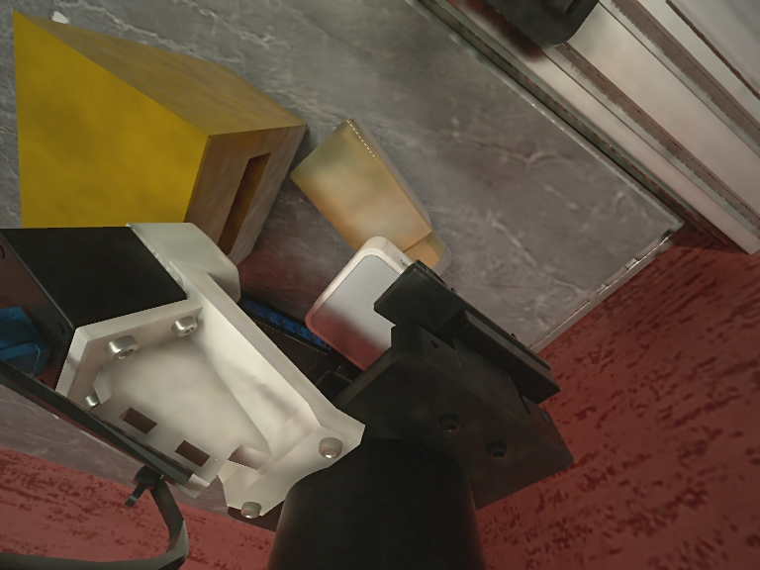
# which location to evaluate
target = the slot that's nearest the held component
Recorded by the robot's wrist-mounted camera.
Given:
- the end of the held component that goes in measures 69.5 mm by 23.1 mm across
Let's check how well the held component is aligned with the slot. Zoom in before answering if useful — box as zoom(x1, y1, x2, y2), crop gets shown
zoom(190, 90, 450, 350)
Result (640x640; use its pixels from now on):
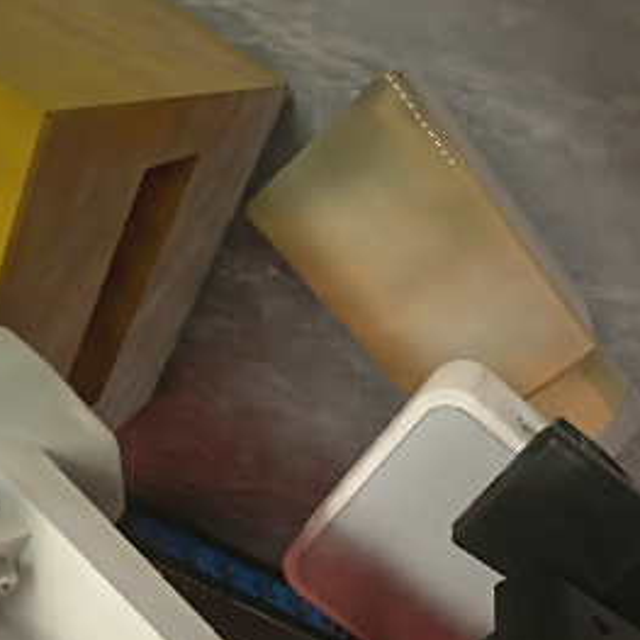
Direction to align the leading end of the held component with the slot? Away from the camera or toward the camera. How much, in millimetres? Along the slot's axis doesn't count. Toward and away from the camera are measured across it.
Away, 4.3 mm
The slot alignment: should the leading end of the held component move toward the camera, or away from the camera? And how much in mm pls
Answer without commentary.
Away, 4.3 mm
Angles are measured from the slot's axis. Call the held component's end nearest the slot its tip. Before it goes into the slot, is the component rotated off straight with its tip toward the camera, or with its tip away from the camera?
It's rotated with its tip away from the camera.
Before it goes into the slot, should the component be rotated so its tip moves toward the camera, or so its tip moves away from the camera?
It should be rotated so its tip moves toward the camera.
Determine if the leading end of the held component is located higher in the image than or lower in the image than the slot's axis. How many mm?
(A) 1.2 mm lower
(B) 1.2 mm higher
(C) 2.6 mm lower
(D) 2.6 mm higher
C
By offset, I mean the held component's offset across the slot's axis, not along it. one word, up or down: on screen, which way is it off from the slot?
down
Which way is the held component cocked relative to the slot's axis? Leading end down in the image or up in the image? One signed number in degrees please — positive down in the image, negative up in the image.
-8.1
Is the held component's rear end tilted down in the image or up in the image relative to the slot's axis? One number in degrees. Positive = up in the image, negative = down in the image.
-8.1
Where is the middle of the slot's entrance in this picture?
(118,304)
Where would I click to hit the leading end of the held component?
(360,461)
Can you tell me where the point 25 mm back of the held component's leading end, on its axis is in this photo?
(441,525)
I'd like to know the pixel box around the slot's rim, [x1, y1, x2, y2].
[41, 152, 201, 447]
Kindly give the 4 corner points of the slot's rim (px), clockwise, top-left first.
(145,168), (201,152), (99,401), (41,447)
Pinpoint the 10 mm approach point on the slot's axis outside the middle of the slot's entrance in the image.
(160,329)
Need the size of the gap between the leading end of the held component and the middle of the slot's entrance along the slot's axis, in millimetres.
63.9 mm
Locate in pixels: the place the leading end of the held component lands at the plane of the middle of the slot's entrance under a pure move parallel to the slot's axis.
(106,311)
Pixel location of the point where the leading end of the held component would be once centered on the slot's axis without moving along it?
(365,451)
